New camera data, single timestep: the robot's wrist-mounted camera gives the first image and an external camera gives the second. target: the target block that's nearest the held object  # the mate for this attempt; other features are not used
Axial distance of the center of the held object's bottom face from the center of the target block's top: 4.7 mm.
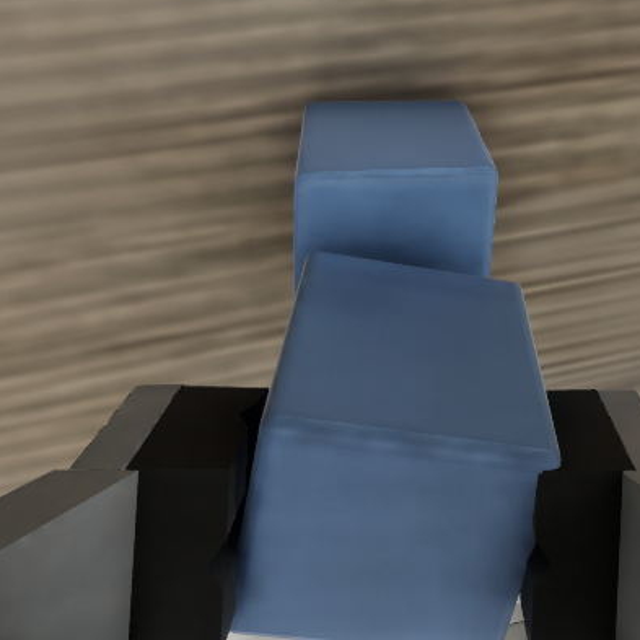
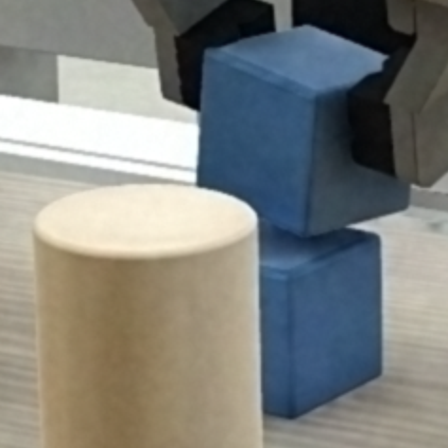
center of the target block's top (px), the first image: (396, 268)
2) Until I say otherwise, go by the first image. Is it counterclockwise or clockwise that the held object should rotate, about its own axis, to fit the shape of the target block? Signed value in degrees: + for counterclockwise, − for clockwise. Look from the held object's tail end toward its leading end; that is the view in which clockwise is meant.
+9
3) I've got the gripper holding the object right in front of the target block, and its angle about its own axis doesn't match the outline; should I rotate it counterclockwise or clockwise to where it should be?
Rotate it 9° counterclockwise.
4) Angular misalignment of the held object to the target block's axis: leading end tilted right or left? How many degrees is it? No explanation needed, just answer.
right, 7 degrees
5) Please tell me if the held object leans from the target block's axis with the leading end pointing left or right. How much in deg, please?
right, 7 degrees
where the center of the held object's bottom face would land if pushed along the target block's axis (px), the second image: (302, 225)
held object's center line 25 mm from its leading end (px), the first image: (385, 531)
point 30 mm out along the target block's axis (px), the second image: (270, 78)
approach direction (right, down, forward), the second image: [0.02, 0.95, 0.32]
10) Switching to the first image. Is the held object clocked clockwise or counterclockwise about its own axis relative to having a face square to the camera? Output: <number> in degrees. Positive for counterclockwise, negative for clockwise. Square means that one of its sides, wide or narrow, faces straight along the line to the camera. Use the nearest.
-8
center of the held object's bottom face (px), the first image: (397, 347)
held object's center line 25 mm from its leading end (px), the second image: (315, 71)
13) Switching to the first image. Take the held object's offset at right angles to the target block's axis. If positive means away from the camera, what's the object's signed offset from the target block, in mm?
+9 mm
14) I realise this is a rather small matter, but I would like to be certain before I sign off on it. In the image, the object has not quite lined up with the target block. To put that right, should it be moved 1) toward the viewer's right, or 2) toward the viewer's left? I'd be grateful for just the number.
1
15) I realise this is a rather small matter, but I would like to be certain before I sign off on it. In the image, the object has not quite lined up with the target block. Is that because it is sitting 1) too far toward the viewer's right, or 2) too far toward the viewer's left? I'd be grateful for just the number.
2
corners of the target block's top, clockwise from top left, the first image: (291, 177), (500, 170), (487, 347), (293, 363)
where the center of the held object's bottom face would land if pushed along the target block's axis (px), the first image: (395, 323)
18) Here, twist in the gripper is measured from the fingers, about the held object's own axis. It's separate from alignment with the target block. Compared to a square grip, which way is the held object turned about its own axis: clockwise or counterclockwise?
clockwise
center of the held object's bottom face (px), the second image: (301, 200)
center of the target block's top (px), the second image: (273, 238)
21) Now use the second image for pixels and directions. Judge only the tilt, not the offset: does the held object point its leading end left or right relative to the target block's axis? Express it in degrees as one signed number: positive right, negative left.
-6
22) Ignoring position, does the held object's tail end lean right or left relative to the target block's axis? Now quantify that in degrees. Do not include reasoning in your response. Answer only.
right, 6 degrees
